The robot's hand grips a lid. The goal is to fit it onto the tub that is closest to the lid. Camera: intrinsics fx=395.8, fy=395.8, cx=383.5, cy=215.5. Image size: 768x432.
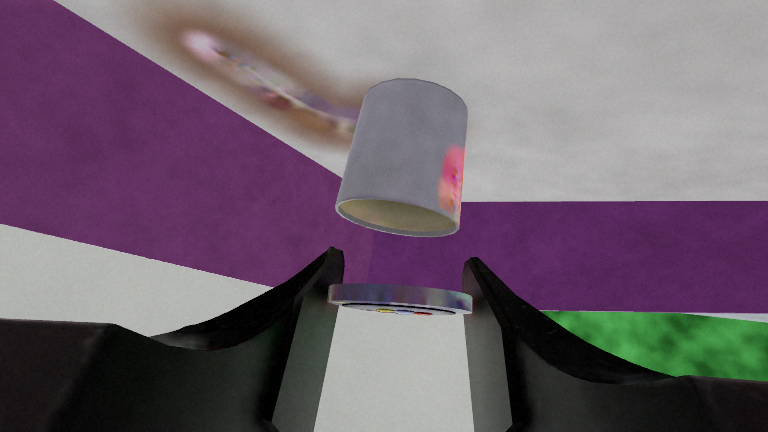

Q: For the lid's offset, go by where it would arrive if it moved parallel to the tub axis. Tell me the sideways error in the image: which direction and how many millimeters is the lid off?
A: Right, 5.1 mm
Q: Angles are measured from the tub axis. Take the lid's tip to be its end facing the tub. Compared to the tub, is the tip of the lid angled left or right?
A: Left.
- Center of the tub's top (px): [396, 220]
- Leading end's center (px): [399, 293]
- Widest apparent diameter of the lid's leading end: 144 px
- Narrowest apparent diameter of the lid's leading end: 14 px
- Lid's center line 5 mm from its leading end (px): [398, 308]
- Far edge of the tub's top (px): [395, 229]
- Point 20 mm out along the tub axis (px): [386, 276]
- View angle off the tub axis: 75°
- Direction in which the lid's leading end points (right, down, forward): [0.07, -0.96, 0.28]
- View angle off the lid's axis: 85°
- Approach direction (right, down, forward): [0.17, -0.95, 0.26]
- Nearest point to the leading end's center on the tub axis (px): [384, 290]
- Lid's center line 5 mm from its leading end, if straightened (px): [397, 308]
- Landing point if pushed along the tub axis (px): [410, 222]
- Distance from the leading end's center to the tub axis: 5.1 mm
